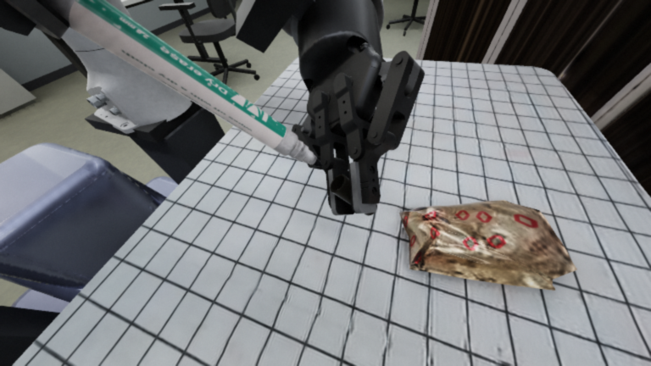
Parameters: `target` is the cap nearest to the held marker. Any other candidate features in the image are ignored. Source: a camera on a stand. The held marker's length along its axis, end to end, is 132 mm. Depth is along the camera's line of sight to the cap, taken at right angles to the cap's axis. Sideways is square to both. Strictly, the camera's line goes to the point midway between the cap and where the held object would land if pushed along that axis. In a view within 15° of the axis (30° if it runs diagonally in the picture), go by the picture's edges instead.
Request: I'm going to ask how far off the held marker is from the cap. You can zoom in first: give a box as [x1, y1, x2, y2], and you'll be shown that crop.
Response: [270, 110, 370, 210]
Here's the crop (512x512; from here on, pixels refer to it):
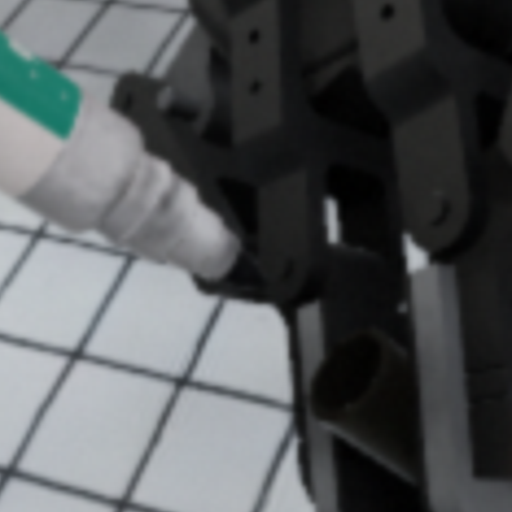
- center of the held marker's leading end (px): (265, 285)
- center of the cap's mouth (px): (346, 373)
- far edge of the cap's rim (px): (327, 358)
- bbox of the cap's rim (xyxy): [313, 335, 381, 412]
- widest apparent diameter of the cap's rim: 88 px
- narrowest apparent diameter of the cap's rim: 49 px
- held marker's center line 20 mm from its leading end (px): (152, 213)
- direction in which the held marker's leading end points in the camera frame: [0.71, 0.42, 0.56]
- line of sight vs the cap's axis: 56°
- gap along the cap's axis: 1.8 cm
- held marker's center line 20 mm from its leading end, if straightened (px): (157, 200)
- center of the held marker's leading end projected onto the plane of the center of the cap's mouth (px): (351, 353)

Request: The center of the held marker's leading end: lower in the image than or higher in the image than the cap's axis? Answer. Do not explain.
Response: higher

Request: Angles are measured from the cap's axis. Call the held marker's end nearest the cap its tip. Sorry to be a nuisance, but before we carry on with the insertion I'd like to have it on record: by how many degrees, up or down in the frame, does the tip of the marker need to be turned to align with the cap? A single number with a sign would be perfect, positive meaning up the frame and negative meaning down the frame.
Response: -5°

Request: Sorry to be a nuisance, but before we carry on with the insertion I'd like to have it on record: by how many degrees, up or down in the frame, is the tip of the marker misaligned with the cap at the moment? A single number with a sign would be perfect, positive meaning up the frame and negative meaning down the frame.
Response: +5°
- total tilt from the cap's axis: 6°
